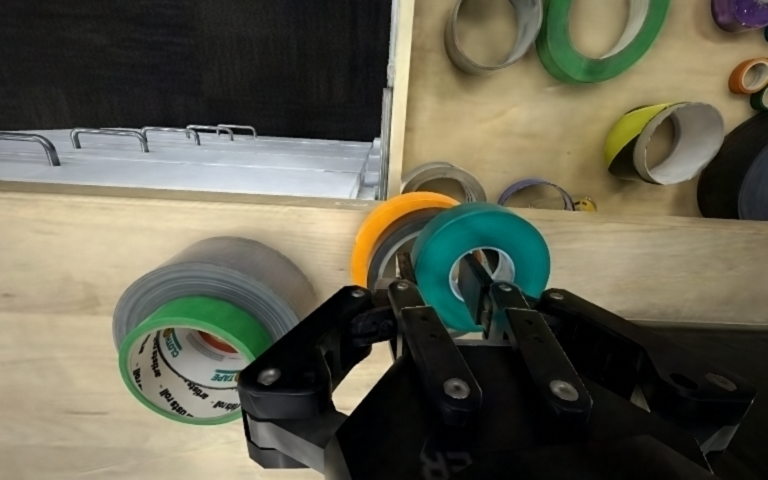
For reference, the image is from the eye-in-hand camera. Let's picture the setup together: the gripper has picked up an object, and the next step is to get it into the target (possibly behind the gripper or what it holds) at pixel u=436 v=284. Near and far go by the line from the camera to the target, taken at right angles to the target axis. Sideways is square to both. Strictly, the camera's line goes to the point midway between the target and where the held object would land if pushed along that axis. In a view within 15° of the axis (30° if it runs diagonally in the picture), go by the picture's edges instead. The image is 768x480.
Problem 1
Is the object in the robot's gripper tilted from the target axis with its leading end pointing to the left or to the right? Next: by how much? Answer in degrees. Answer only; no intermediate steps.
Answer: Left, 0.6°

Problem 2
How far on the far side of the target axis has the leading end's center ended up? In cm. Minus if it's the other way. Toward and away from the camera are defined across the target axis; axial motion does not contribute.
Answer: -1.48

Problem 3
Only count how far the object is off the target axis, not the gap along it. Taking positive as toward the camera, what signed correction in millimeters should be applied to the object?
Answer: -14.8 mm

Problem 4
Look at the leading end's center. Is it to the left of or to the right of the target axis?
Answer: Right

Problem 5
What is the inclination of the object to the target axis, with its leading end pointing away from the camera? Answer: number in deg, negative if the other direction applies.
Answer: +0.1

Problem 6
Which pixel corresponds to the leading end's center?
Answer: [471, 261]

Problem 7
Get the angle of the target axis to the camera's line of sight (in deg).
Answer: 31.1°

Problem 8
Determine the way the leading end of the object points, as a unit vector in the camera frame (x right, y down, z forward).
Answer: [-0.01, -0.36, 0.93]

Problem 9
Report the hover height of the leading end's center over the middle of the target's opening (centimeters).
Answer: 1.59 cm
